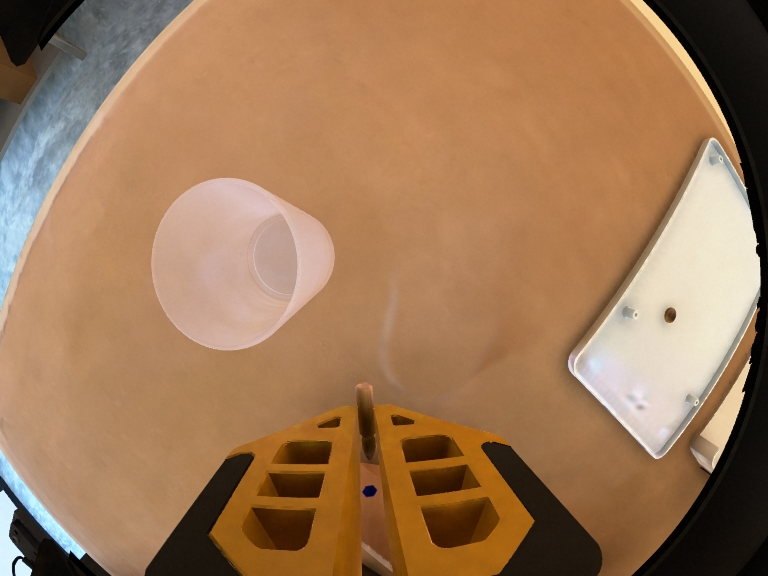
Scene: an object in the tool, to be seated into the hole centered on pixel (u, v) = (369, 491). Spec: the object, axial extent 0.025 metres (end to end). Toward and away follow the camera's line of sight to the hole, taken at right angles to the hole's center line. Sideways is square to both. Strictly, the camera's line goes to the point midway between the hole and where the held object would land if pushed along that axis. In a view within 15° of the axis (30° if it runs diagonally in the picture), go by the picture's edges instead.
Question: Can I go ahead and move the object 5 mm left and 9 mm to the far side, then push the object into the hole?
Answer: No. Tilt the object's back end 13 deg left and 11 deg to the near side, pivoting on its leading end. Then make that move, and push it straight in.
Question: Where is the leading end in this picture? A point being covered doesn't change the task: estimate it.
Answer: [370, 458]
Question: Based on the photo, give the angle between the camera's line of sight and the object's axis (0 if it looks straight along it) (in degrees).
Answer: 49
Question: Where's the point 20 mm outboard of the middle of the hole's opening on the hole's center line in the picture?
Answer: [355, 463]
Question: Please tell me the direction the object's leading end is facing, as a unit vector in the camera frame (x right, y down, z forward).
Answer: [0.05, 0.97, 0.24]
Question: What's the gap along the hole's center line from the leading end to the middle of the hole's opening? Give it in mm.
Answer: 32 mm
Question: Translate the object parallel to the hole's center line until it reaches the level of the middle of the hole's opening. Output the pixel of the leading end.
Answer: [391, 505]
